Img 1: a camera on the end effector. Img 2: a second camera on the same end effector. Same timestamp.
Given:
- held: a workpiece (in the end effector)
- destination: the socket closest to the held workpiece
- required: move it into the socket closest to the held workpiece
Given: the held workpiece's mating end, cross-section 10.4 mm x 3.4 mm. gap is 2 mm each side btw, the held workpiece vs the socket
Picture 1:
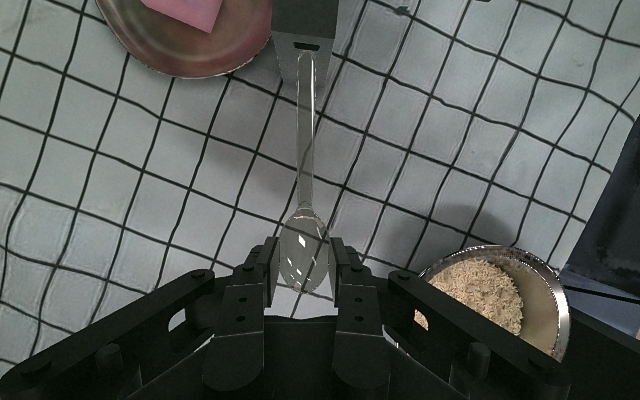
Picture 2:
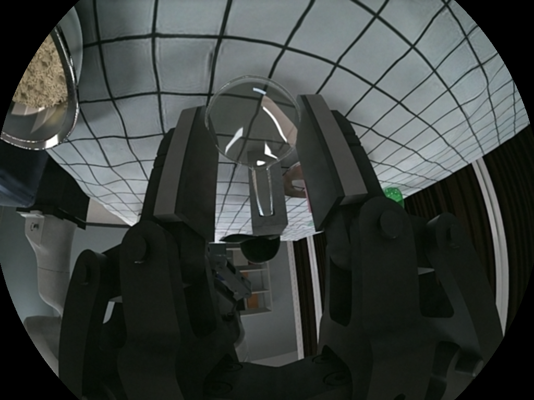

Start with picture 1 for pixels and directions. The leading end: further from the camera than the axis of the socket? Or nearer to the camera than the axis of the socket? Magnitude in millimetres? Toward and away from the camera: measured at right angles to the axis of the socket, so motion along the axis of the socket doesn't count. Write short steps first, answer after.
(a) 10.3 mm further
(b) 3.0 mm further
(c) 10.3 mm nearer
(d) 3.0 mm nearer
Picture 1: leading end at [306, 50], socket at [306, 46]
Picture 2: leading end at [266, 214], socket at [267, 212]
Let g be the gap along the axis, d the offset away from picture 1's camera, and s the offset to the right in picture 1
s ≈ 0.5 mm
In picture 1 it looks 1.9 mm out along the axis: 0.91 g + 0.4 d = 1.9
In picture 2 it looks -2.0 mm out along the axis: 0.28 g + 0.94 d - 0.21 s = -2.0
Solving: g = 3.4 mm, d = -3.0 mm
=> d
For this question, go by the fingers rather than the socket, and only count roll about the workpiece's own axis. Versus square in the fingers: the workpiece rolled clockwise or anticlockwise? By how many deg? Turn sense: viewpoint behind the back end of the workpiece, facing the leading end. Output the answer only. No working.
1 degree clockwise
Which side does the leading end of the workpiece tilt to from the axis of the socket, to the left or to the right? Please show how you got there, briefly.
Leading end at [306, 50]
50 mm back along its center line: [305, 145]
If it were straight, that would be at [297, 145]
The difference has a component of 7.6 px to the right
At about 1.82 px/mm, that's 7.6 / 1.82 = 4.2 mm
Its back end leans asin(4.2 / 50) = 5° that way, so its leading end points to the left
=> Left
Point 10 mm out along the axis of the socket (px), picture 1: [304, 65]
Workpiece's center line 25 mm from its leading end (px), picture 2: [265, 205]
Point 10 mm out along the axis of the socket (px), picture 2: [267, 208]
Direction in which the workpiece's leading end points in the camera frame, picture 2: [0.03, 0.34, 0.94]
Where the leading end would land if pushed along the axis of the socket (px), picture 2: [266, 215]
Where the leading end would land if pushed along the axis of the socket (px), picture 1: [307, 44]
